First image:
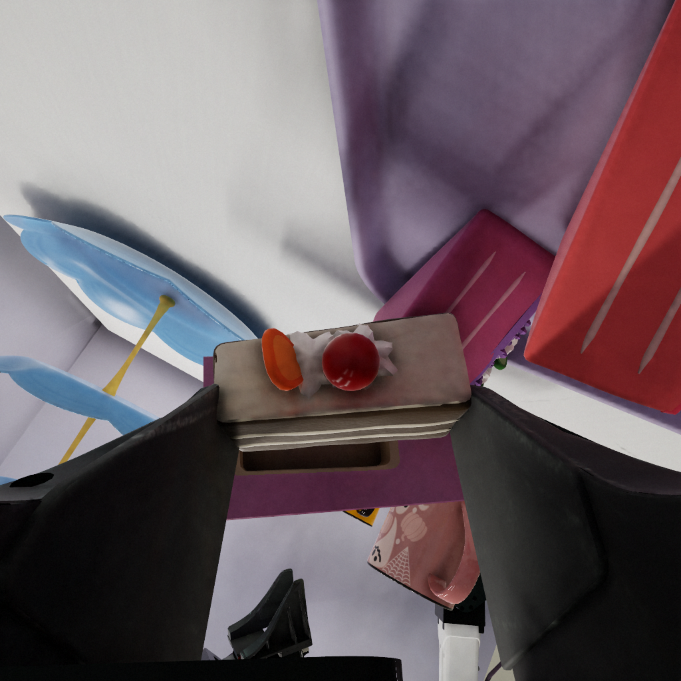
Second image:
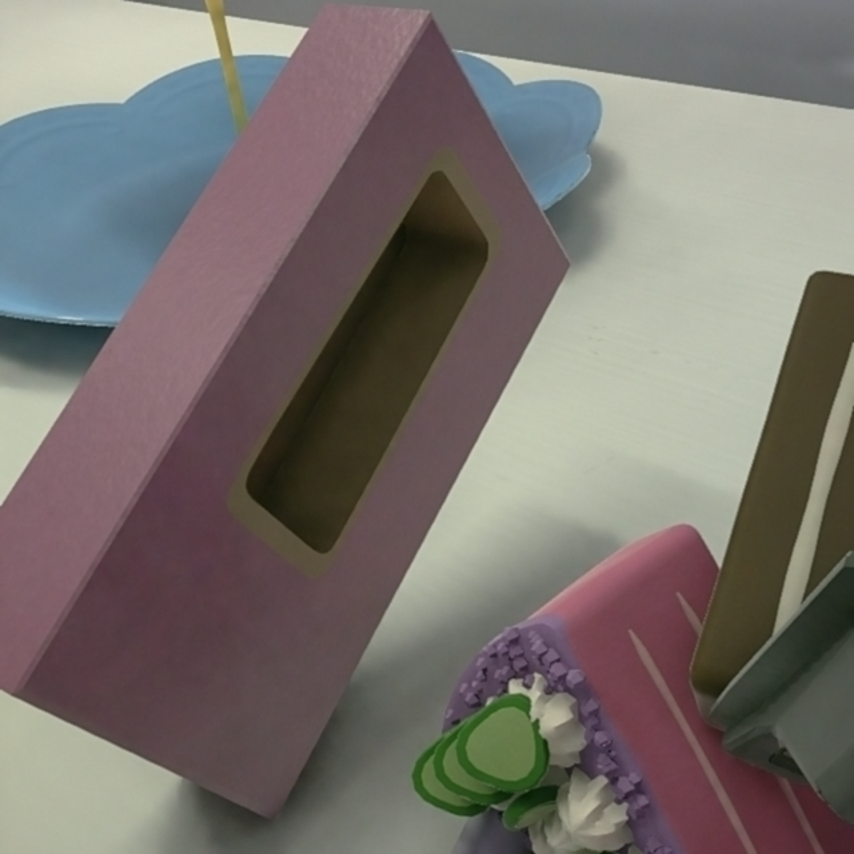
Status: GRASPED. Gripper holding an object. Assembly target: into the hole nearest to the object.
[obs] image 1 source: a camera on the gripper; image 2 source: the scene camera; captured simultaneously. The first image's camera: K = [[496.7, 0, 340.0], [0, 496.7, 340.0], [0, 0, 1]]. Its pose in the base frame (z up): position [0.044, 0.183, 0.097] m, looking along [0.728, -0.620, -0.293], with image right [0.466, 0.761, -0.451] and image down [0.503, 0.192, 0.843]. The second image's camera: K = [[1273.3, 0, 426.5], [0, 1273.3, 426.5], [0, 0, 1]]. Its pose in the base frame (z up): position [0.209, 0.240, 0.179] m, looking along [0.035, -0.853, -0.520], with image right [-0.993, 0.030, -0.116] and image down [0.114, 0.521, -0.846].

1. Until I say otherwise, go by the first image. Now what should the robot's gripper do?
Swing the object's rear end 7 deg right and 8 deg down in the image, pivoting on its leading end. Move the object 2.2 mm left and 4.3 mm down in the image. Then guide it straight in.
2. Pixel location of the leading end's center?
(339, 406)
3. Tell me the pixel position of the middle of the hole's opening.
(315, 437)
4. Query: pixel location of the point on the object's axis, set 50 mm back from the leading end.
(340, 345)
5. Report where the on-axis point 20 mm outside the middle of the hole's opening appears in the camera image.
(319, 433)
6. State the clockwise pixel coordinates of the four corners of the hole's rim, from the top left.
(238, 408), (385, 401), (391, 464), (240, 475)
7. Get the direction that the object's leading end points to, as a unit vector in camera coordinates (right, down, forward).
[-0.01, 0.40, 0.92]
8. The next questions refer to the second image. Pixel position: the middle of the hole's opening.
(378, 359)
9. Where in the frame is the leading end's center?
(752, 492)
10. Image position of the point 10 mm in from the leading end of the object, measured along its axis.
(822, 508)
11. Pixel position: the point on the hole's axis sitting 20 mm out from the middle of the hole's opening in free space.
(470, 385)
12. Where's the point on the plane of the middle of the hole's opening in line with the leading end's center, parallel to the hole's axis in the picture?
(382, 383)
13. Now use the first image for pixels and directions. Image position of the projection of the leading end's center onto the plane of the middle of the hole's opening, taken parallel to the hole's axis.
(320, 427)
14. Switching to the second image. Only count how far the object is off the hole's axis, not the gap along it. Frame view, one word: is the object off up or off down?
down
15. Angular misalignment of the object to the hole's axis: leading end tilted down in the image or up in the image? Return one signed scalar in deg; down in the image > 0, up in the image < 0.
3
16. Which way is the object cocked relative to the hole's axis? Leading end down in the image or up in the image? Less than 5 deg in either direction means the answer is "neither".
neither
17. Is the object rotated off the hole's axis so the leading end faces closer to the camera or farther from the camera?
Closer
